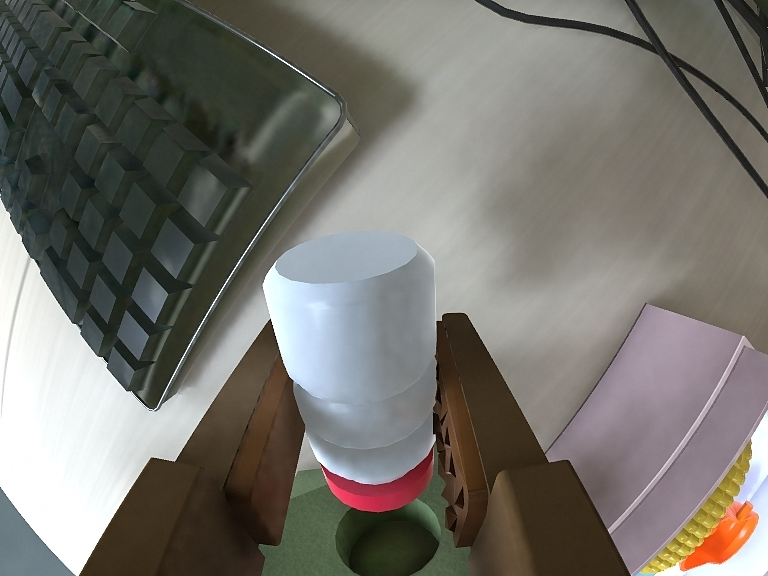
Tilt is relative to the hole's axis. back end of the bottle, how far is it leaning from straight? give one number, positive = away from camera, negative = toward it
-3°
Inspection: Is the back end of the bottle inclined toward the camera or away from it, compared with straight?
The back end is inclined 3° toward the camera.
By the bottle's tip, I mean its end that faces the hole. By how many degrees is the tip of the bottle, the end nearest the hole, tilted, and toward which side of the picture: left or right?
2° to the left
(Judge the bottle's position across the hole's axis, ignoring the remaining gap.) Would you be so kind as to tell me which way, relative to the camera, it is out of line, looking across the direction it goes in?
Away from the camera
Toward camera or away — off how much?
4.9 mm away from the camera.
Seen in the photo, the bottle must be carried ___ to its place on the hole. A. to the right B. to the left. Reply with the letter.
B
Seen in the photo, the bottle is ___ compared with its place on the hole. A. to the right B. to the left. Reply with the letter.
A
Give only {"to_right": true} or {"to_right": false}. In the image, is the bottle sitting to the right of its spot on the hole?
{"to_right": true}
